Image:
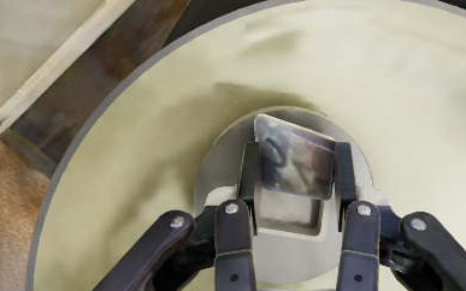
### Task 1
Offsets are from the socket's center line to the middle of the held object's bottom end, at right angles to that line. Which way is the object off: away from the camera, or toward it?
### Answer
toward
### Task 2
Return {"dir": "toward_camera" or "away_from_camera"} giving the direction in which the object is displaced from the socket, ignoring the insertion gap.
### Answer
{"dir": "toward_camera"}
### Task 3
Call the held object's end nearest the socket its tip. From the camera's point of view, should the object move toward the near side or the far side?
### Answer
Toward the far side.
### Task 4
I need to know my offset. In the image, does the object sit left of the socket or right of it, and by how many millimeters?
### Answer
Right of it, 9.7 mm
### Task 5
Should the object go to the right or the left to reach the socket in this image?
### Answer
The left
